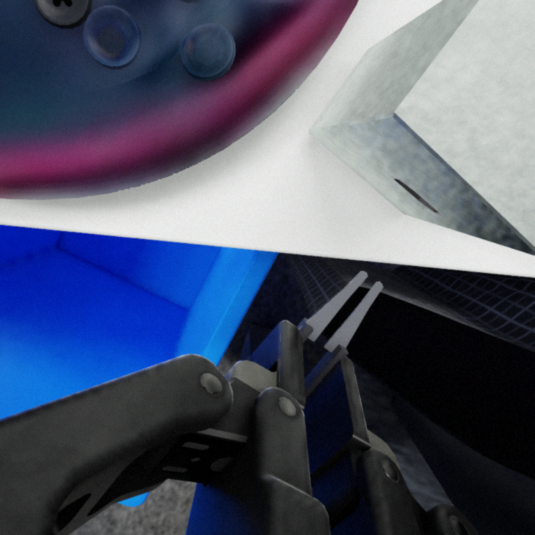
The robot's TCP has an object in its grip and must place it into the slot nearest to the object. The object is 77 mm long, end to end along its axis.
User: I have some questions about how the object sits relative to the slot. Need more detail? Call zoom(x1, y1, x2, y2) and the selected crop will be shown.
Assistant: zoom(230, 100, 530, 400)
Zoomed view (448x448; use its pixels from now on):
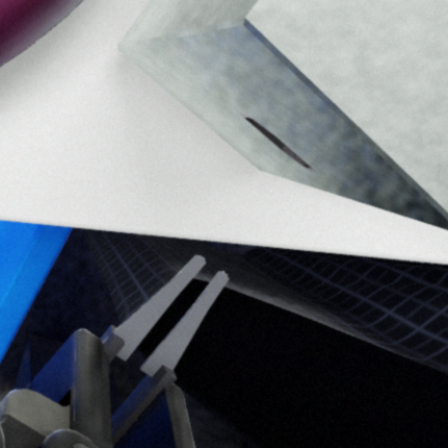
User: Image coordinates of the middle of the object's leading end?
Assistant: (214, 265)
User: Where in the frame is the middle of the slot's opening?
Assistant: (278, 143)
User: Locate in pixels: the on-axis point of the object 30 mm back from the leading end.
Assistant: (126, 371)
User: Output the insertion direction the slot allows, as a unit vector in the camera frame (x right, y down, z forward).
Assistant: [0.60, -0.79, -0.15]
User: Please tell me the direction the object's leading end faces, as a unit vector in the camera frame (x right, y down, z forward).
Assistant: [0.58, -0.79, -0.21]
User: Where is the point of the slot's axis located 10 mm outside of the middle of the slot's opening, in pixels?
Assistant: (247, 182)
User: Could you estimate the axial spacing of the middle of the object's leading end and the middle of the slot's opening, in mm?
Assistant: 28 mm
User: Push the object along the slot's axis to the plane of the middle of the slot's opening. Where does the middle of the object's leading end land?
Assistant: (302, 156)
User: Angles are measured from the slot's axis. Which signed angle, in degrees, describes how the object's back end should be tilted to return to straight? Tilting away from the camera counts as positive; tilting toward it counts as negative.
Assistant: -4°
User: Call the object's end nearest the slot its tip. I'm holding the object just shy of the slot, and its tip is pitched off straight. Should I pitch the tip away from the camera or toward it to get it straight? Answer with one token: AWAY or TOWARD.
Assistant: AWAY
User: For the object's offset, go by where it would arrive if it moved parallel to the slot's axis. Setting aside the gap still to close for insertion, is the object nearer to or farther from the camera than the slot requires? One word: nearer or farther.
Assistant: nearer
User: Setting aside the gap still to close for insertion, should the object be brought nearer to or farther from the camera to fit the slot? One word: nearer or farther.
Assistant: farther
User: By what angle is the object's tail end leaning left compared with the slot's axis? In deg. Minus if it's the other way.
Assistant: 0
